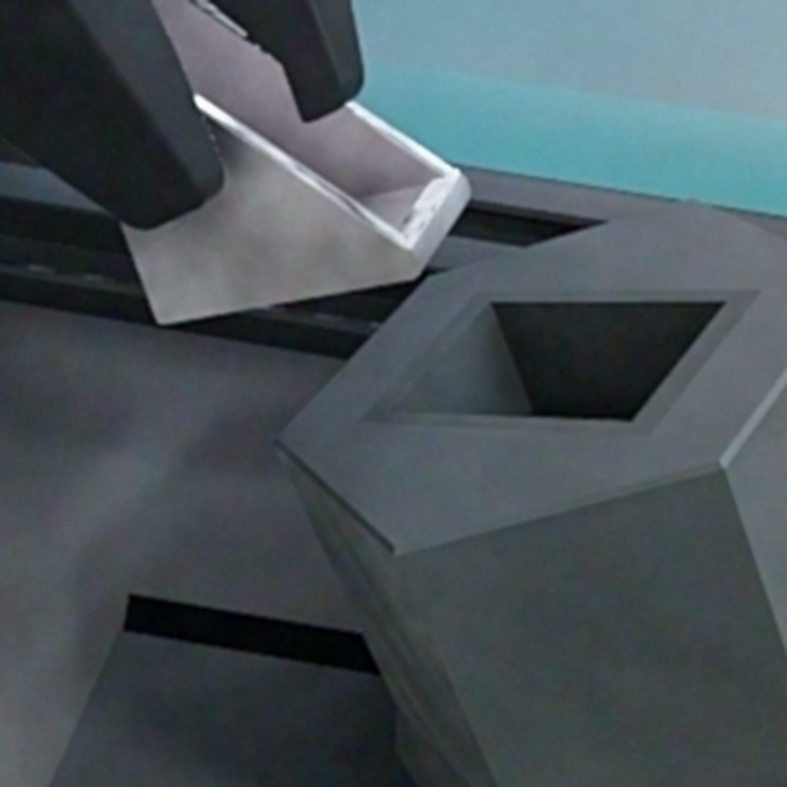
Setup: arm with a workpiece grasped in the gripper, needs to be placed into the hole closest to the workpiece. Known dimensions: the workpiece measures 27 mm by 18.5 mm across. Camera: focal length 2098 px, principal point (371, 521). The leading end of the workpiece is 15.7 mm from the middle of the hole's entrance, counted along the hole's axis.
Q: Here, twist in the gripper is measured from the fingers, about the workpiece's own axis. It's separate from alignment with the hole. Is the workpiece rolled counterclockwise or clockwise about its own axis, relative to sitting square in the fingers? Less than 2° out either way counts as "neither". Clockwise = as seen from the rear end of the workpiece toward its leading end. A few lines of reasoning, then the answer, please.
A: Across its leading end, its midline runs from (193, 285) to (448, 237)
Square in the fingers, that would run from (213, 267) to (431, 255)
So it's rolled about 17° counterclockwise
Answer: Counterclockwise
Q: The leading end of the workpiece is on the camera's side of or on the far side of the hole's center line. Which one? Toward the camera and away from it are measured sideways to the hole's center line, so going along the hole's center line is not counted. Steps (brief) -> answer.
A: Leading end at (317, 261), hole at (556, 357)
Gap along the axis ≈ 15.7 mm
Pushed straight in, it lands at (375, 395)
Its miss has a component of 32.8 px away from the camera
Scale that way ≈ 4.77 px/mm
Offset = 32.8 / 4.77 = 6.9 mm
Answer: Far side
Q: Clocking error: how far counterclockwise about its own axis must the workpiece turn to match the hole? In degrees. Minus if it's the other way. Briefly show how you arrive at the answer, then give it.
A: Across its leading end, its midline runs from (193, 285) to (448, 237)
Matched to the hole, that would run from (216, 265) to (427, 258)
So it's rolled about 20° counterclockwise
Answer: -20
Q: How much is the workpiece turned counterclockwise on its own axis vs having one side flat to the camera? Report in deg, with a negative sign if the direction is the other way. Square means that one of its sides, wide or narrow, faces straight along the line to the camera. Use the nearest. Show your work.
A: Across its leading end, its midline runs from (193, 285) to (448, 237)
Square to the camera, that would run from (183, 306) to (451, 216)
So it's rolled about 25° clockwise
Answer: -25
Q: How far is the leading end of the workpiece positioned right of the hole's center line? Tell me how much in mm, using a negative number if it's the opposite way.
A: -17.7
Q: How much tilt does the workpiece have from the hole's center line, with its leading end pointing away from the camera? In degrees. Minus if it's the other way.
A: -6
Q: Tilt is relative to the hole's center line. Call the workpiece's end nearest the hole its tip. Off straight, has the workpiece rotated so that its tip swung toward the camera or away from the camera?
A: Toward the camera
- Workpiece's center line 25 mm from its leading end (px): (233, 10)
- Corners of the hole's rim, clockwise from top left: (490, 301), (727, 301), (632, 421), (390, 411)
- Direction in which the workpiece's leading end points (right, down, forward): [0.29, 0.86, 0.42]
